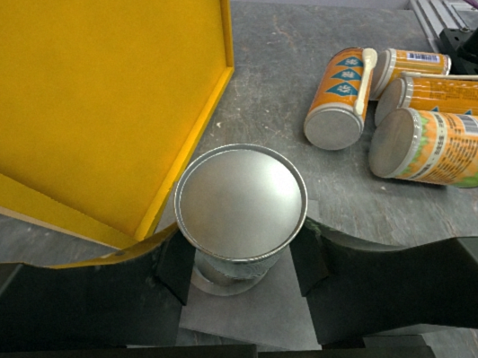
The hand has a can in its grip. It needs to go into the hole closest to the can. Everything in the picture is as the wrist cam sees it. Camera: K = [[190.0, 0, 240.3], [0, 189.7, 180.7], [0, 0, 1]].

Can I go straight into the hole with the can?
No. Swing the can's top 2° down in the image, pivoting on its lower end. Shift the can 14.5 mm left. Then guide it straight in.
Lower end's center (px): (242, 232)
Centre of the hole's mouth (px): (226, 239)
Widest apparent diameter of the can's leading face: 84 px
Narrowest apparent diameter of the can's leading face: 83 px
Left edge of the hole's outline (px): (186, 239)
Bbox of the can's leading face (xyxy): [200, 196, 284, 279]
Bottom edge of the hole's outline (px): (224, 285)
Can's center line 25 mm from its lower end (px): (241, 220)
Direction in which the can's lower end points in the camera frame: [0.02, 0.55, 0.83]
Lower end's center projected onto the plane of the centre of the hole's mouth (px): (242, 238)
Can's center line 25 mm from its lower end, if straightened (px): (241, 222)
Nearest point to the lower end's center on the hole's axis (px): (223, 233)
